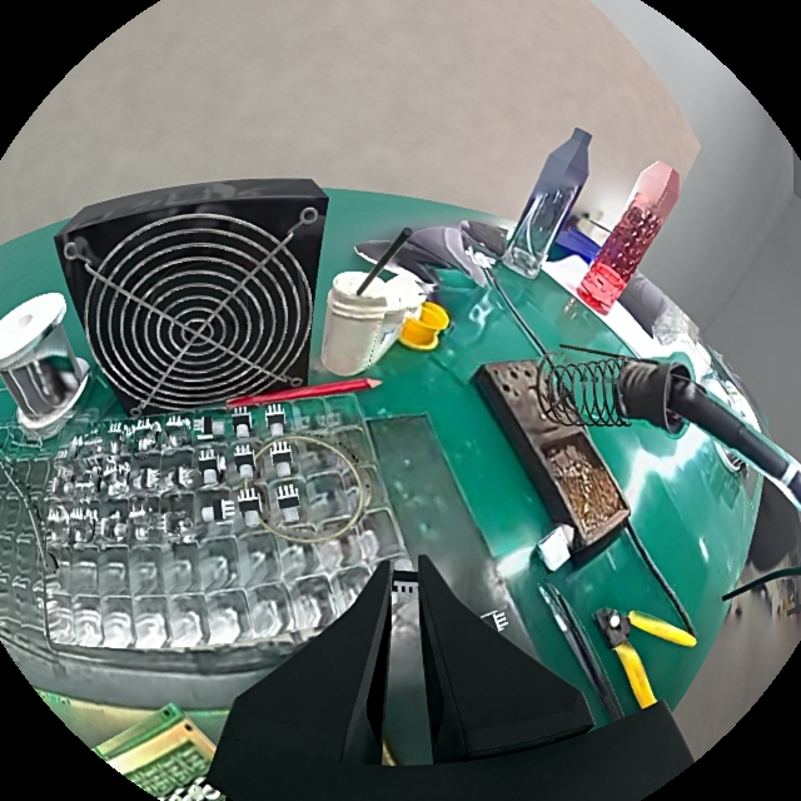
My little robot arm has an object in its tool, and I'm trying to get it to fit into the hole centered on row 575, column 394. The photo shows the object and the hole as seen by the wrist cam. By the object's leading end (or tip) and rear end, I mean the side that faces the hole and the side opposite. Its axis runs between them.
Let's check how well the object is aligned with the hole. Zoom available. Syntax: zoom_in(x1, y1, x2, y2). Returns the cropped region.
zoom_in(290, 530, 440, 680)
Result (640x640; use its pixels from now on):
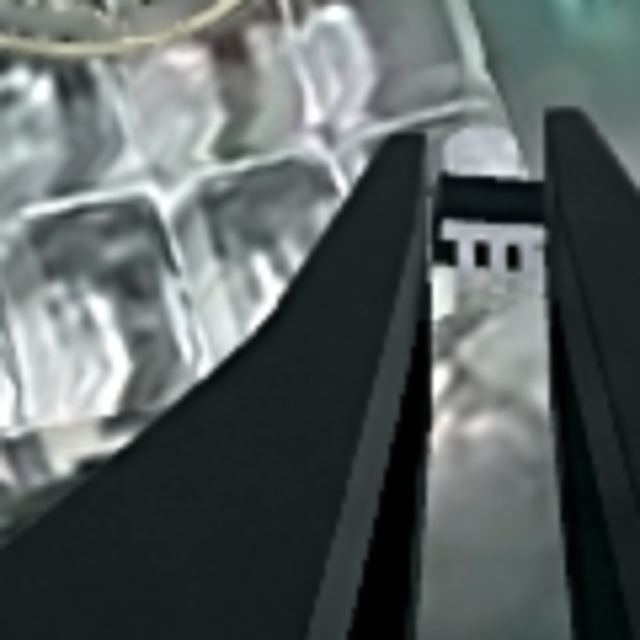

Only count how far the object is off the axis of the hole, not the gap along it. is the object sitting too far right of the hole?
no

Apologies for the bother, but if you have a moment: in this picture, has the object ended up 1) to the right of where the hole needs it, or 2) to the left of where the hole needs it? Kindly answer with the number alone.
2

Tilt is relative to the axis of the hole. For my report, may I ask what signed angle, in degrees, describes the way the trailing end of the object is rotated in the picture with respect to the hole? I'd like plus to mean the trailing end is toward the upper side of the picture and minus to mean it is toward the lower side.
+16°

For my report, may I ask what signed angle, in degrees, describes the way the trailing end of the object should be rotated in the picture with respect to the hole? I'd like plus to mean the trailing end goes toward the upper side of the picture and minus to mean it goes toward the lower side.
-16°

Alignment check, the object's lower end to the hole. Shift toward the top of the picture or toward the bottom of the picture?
Up

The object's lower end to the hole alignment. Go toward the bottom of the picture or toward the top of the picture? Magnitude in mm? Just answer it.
Up, 9 mm
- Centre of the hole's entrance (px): [443, 196]
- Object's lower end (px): [471, 244]
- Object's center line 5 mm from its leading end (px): [484, 222]
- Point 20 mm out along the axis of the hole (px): [493, 164]
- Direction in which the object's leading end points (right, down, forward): [-0.22, 0.82, 0.53]
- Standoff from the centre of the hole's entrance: 26 mm
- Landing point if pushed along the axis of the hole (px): [407, 274]
